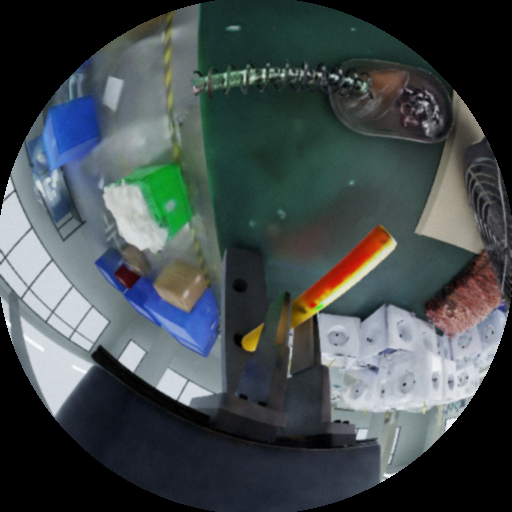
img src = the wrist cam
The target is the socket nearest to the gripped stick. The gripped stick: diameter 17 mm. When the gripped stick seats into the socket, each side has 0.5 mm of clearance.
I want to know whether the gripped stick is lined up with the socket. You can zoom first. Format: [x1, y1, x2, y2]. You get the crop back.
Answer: [190, 300, 290, 400]
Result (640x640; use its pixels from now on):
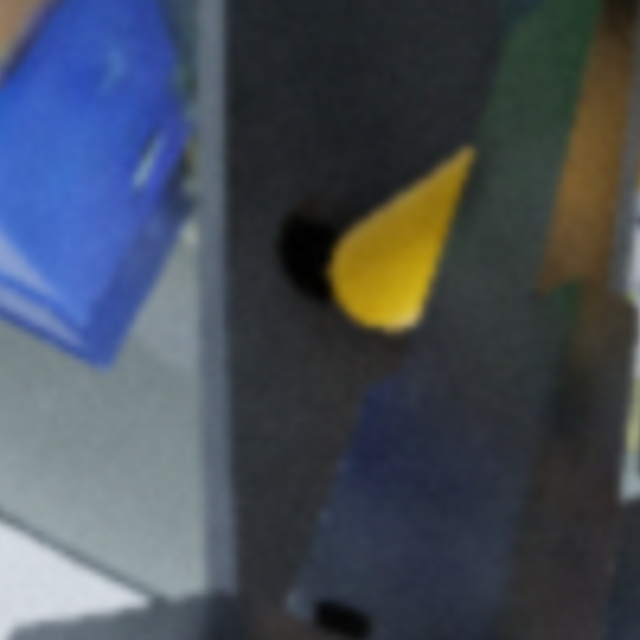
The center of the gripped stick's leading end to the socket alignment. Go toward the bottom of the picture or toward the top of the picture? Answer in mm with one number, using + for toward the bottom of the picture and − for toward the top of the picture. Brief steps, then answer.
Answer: Leading end at [373, 281], socket at [334, 248]
Gap along the axis ≈ 6.2 mm
Pushed straight in, it lands at [362, 287]
Its miss has a component of 37.5 px toward the bottom of the picture
Scale that way ≈ 6.06 px/mm
Offset = 37.5 / 6.06 = 6.2 mm
So: -6.2
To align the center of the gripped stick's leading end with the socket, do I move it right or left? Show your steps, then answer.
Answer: Leading end at [373, 281], socket at [334, 248]
Gap along the axis ≈ 6.2 mm
Pushed straight in, it lands at [362, 287]
Its miss has a component of 29.2 px right
Scale that way ≈ 6.21 px/mm
Offset = 29.2 / 6.21 = 4.7 mm
So: left
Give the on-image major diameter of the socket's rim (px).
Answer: 114
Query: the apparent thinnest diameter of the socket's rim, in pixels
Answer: 106
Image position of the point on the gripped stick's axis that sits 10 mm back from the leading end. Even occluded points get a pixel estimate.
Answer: [410, 259]
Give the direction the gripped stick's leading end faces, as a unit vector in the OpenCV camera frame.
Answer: [-0.56, 0.65, 0.51]
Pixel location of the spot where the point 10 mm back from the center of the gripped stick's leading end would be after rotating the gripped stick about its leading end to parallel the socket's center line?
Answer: [393, 269]
